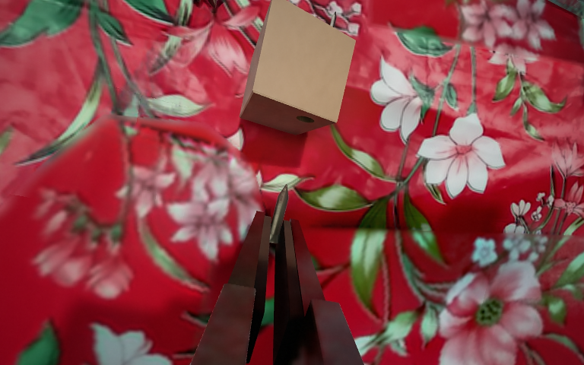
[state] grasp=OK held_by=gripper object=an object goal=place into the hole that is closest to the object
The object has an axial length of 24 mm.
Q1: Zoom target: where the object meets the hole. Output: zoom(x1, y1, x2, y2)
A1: zoom(170, 70, 390, 290)
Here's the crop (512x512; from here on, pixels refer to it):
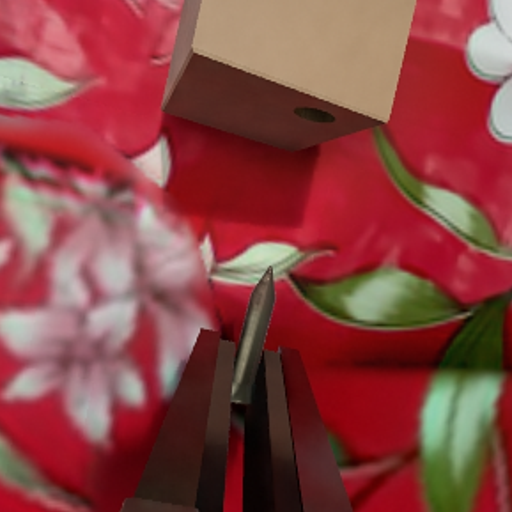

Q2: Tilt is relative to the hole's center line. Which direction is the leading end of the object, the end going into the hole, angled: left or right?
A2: right

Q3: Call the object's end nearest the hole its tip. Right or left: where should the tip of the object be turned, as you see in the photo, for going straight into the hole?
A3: left

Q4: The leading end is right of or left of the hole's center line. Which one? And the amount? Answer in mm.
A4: Left, 2 mm

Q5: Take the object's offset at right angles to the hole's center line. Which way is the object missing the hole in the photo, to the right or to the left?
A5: It's missing it to the left.

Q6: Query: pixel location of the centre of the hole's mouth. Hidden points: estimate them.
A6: x=314, y=115

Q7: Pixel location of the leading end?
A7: x=271, y=266

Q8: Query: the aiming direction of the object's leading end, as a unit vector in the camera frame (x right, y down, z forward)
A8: [0.25, -0.97, -0.05]

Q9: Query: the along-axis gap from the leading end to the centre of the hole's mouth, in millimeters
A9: 28 mm

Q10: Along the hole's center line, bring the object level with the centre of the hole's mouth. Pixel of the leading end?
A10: x=305, y=113
